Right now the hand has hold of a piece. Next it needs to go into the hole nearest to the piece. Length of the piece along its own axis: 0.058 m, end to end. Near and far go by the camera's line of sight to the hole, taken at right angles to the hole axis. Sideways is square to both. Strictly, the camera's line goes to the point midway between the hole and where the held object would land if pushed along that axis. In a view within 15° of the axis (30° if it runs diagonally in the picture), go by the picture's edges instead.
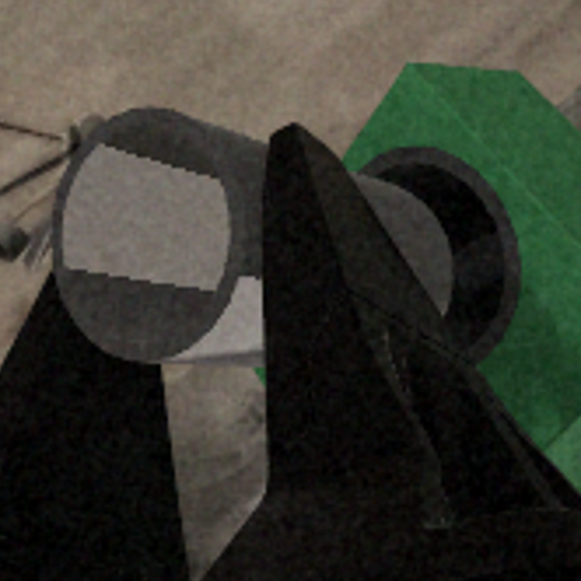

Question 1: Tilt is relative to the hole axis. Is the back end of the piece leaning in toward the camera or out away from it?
toward

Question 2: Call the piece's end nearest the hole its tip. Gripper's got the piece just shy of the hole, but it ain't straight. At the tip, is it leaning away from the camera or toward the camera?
Away

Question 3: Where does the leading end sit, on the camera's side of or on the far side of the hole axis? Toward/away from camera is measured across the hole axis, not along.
camera's side

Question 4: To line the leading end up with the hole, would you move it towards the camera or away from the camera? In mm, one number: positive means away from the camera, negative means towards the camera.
1.8

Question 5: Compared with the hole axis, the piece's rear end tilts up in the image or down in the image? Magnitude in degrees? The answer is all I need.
up, 8°

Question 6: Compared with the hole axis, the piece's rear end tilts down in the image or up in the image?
up

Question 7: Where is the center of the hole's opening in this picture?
[418, 261]

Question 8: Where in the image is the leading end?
[365, 273]

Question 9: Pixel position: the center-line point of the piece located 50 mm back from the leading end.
[178, 240]

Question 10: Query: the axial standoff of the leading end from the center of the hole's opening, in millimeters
17.2 mm

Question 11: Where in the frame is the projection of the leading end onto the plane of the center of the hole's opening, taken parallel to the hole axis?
[426, 264]
